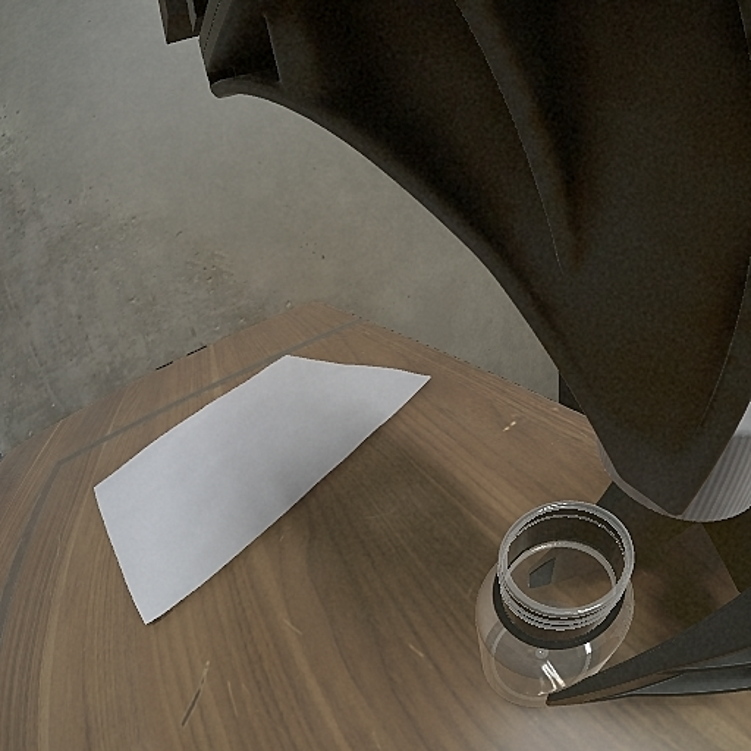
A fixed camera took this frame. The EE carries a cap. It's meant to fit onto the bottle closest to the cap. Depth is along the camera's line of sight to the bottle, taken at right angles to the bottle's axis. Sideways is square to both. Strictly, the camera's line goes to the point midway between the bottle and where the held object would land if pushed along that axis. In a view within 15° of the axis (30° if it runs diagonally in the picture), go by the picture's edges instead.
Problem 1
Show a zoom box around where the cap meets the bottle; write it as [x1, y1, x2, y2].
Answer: [331, 320, 751, 740]
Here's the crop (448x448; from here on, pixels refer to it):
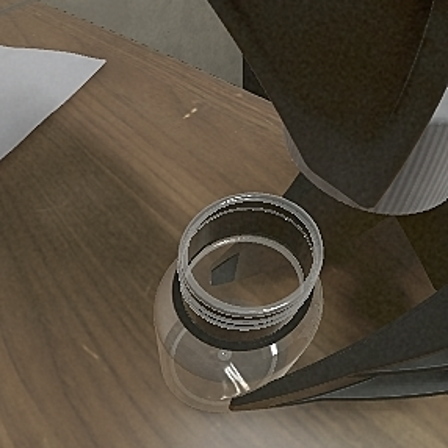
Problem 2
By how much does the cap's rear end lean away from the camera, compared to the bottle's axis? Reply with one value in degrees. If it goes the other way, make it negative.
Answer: 0
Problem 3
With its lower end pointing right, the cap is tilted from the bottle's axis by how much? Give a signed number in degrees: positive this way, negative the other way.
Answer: 0
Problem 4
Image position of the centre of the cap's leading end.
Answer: [382, 131]
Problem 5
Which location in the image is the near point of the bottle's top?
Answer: [220, 310]
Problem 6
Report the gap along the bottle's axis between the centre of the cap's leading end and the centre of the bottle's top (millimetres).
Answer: 29.1 mm
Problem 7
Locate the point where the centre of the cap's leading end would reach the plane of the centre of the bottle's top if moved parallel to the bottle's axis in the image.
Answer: [345, 231]
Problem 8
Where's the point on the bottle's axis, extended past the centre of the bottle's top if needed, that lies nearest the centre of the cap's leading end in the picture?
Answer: [268, 150]
